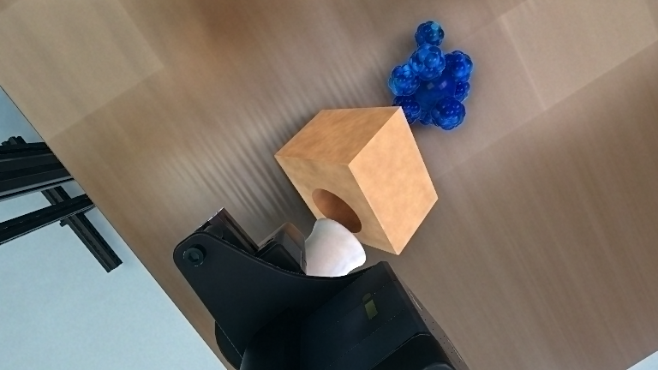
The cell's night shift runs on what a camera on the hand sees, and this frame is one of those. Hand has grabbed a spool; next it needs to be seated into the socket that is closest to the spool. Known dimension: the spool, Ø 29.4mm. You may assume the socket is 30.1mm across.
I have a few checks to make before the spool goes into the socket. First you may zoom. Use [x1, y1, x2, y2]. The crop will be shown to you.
[280, 160, 430, 310]
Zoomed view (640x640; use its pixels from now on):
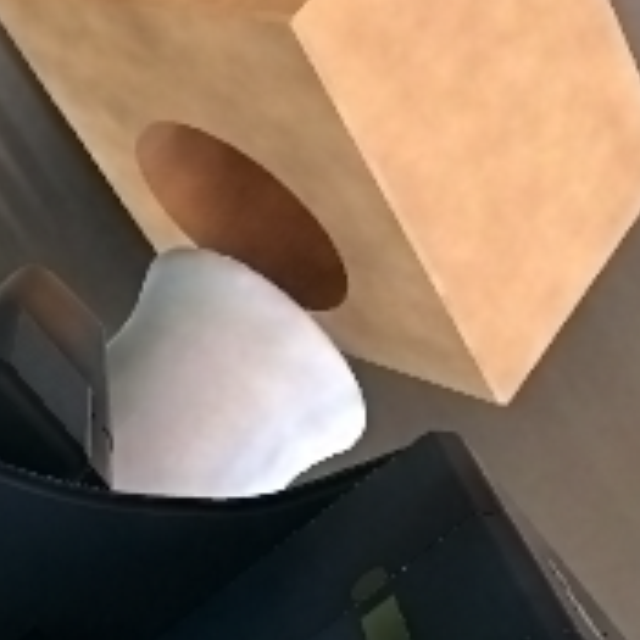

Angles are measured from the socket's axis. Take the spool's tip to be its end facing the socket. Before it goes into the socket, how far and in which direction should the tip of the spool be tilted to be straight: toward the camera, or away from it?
5° toward the camera

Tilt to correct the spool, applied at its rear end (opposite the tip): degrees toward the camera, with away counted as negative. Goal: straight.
-5°

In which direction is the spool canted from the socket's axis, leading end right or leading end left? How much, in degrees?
3° right
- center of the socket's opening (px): (238, 218)
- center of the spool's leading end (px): (256, 346)
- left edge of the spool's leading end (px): (158, 255)
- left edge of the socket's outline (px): (137, 134)
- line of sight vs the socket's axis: 67°
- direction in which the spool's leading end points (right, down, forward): [0.62, -0.61, 0.50]
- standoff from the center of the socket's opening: 10.3 mm
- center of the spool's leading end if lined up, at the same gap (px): (183, 283)
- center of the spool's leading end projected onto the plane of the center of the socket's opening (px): (310, 278)
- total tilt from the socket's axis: 6°
